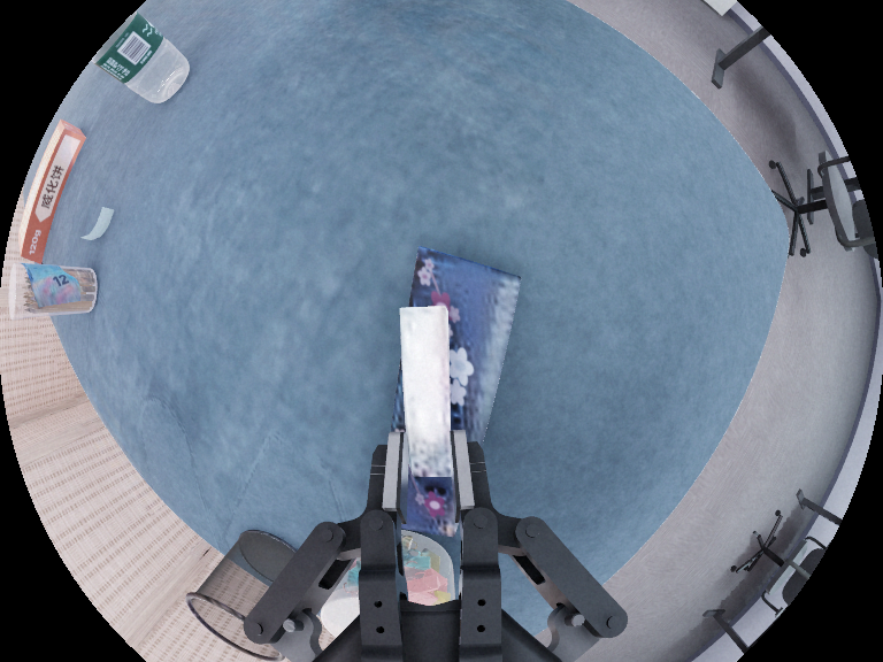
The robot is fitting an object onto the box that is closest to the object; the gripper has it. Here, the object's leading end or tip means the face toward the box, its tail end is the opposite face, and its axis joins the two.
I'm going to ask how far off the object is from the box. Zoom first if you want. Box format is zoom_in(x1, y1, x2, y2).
zoom_in(210, 100, 760, 650)
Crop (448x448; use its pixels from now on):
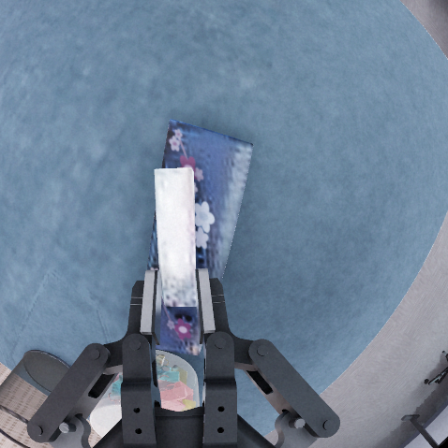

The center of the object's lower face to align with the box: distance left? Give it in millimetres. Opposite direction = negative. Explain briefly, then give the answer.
Leading end at (176, 239), box at (186, 255)
Gap along the axis ≈ 16.3 mm
Pushed straight on, it lands at (177, 232)
Its miss has a component of 10.0 px left
Scale that way ≈ 1.57 px/mm
Offset = 10.0 / 1.57 = 6.4 mm
So: -6.4

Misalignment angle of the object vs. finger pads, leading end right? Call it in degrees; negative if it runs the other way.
0

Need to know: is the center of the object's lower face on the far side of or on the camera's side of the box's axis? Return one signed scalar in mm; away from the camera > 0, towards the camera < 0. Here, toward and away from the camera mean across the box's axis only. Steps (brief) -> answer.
Leading end at (176, 239), box at (186, 255)
Gap along the axis ≈ 16.3 mm
Pushed straight on, it lands at (177, 232)
Its miss has a component of 23.3 px towards the camera
Scale that way ≈ 1.49 px/mm
Offset = 23.3 / 1.49 = 15.6 mm
So: -15.6
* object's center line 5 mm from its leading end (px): (176, 241)
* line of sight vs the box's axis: 20°
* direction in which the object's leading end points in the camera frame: [-0.02, -0.06, 1.00]
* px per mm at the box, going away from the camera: 1.4
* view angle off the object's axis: 15°
